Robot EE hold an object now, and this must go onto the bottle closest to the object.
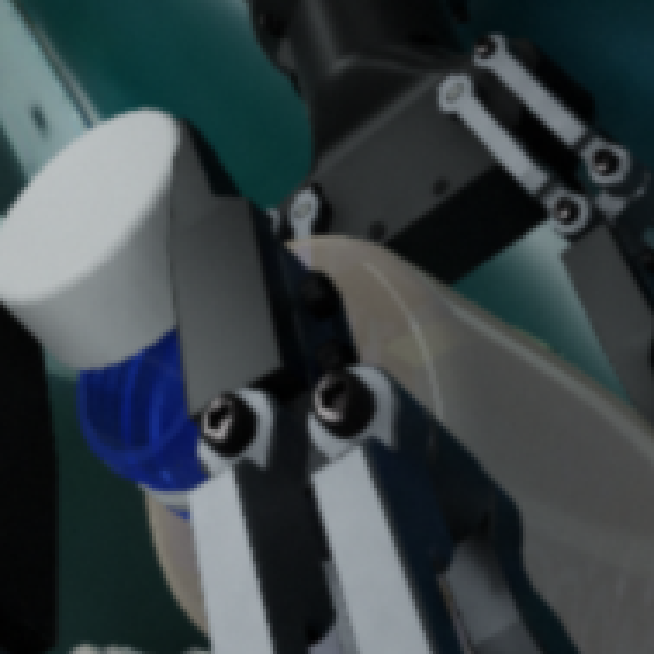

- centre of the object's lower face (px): (142, 265)
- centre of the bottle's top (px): (140, 361)
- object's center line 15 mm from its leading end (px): (79, 198)
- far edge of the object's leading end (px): (85, 245)
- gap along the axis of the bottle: 8.5 mm
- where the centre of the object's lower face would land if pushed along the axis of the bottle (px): (183, 285)
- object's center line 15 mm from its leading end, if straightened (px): (66, 227)
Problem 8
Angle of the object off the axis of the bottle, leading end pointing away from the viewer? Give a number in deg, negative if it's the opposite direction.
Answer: -5
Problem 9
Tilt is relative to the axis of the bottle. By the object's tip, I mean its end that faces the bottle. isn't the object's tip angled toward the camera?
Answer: yes
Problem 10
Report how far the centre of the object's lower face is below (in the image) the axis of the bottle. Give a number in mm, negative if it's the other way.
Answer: -12.6
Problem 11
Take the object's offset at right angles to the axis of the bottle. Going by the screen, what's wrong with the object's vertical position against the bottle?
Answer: It's high
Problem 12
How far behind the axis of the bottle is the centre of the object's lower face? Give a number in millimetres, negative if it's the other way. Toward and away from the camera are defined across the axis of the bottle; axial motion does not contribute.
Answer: -2.5
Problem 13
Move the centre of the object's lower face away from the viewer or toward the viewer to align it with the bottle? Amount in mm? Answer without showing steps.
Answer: away, 2.5 mm
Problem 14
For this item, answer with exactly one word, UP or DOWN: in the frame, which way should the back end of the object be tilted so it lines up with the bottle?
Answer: DOWN
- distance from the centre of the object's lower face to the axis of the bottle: 12.9 mm
